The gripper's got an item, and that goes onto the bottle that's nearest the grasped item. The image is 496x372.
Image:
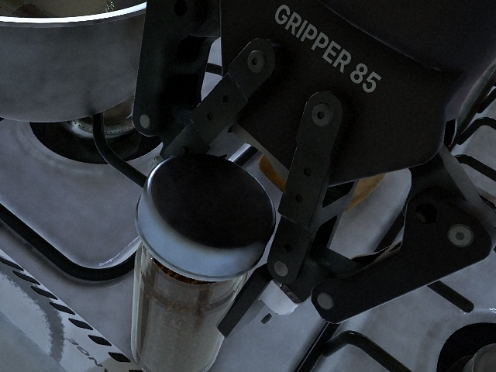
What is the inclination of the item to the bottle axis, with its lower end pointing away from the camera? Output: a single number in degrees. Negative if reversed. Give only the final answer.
-6.8
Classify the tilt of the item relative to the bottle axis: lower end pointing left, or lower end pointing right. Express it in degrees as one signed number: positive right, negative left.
-7.4
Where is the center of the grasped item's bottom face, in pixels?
[202, 225]
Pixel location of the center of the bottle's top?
[197, 239]
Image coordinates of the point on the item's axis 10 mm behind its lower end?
[210, 205]
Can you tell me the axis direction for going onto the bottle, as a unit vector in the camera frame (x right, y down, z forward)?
[-0.20, 0.64, 0.75]
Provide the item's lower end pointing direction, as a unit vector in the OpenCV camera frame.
[-0.33, 0.69, 0.65]
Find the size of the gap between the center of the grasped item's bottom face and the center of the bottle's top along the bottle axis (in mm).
9.5 mm
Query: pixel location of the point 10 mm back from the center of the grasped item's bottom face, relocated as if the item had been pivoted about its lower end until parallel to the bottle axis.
[206, 207]
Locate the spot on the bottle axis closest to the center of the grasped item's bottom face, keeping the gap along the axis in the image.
[201, 224]
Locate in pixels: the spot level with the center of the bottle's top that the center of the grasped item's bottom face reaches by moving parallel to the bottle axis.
[198, 240]
